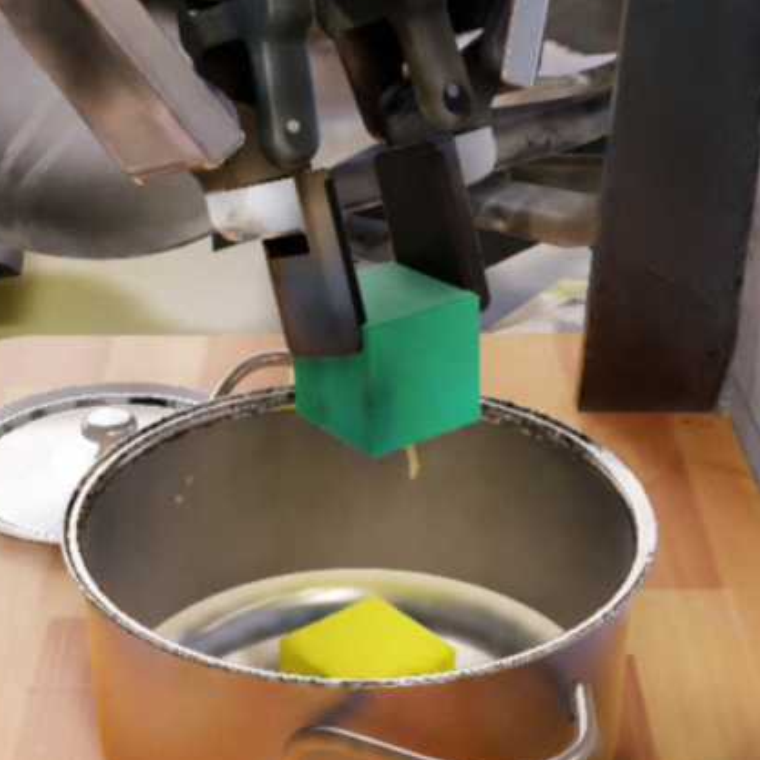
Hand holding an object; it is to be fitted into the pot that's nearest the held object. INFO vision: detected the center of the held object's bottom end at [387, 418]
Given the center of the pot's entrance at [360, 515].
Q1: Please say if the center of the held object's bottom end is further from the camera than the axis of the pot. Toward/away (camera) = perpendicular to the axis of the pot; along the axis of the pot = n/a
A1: Yes
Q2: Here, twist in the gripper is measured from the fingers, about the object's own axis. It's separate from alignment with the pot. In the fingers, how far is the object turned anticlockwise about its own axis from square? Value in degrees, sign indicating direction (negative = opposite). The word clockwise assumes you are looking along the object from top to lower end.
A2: -2
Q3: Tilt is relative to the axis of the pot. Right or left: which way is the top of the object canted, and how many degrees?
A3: Left, 2 degrees
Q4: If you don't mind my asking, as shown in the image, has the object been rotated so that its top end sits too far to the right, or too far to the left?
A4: Its top end sits 2° too far to the left.
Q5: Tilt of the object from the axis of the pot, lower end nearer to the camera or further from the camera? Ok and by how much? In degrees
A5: Nearer, 2°
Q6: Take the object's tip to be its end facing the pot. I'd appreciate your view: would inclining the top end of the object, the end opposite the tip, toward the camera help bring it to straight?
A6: Yes
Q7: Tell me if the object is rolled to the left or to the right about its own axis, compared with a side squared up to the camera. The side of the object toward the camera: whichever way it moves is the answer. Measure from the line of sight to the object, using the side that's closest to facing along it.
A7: Right
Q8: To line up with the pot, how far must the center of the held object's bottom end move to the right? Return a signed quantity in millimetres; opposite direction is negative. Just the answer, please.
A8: -5.9
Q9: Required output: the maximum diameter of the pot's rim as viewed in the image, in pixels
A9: 555 px
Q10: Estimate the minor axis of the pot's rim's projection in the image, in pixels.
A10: 284 px
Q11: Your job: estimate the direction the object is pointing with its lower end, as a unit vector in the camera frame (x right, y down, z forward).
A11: [0.03, 0.89, 0.46]
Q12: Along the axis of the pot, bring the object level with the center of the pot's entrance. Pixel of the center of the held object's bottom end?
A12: [386, 504]
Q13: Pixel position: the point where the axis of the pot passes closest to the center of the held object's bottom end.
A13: [360, 428]
